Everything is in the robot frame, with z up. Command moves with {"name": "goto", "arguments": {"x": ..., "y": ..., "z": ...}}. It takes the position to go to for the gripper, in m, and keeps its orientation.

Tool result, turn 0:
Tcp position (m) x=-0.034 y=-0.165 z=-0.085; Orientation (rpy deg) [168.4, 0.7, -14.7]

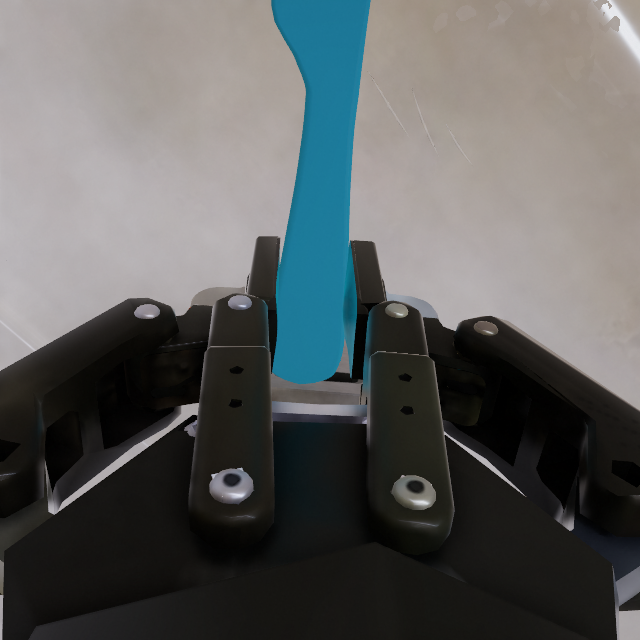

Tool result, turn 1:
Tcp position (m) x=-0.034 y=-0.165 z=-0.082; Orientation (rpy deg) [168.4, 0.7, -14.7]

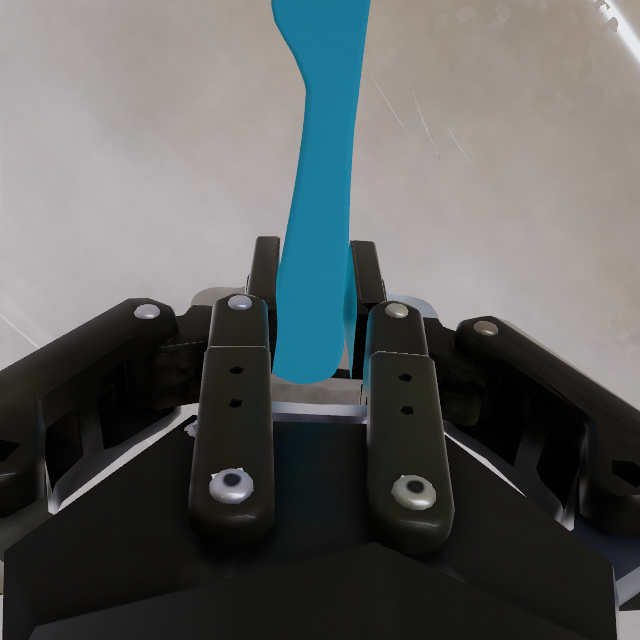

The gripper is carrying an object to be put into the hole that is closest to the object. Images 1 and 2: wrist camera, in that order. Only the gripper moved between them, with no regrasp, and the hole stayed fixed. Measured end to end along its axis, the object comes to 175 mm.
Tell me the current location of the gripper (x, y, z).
x=-0.034 y=-0.165 z=-0.082
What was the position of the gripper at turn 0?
x=-0.034 y=-0.165 z=-0.085
